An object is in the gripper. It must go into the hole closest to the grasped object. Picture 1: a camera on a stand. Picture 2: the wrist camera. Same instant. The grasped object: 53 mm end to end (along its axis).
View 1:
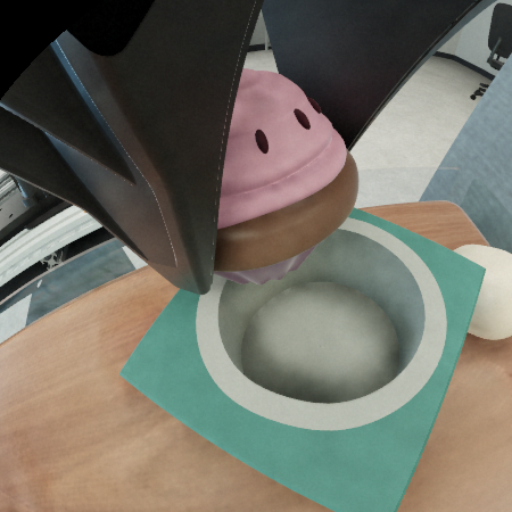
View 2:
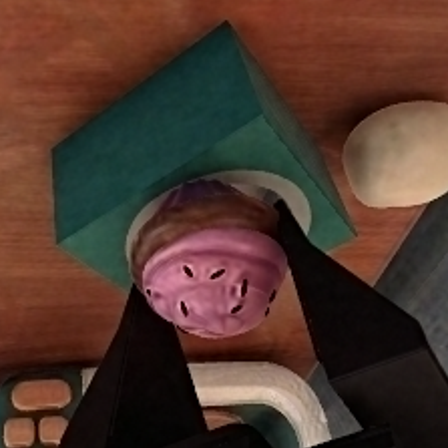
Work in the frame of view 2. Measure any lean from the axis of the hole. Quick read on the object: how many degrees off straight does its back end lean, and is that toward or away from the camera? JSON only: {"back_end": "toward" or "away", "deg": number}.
{"back_end": "toward", "deg": 2}

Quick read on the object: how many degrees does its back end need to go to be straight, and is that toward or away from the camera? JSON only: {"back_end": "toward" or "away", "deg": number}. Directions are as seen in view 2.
{"back_end": "away", "deg": 2}

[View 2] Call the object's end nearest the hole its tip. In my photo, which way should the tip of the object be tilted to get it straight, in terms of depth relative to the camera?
Toward the camera

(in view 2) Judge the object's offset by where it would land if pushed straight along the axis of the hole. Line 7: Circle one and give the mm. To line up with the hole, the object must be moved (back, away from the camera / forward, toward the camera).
Back, away from the camera, 23.3 mm

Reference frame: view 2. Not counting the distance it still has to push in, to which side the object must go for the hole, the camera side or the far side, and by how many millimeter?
To the far side, 23.3 mm.

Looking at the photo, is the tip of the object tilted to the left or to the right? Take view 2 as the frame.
To the right.

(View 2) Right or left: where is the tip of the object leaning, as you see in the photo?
right

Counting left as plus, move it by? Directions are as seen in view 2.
-3.5 mm

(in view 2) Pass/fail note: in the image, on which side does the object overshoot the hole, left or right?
Left
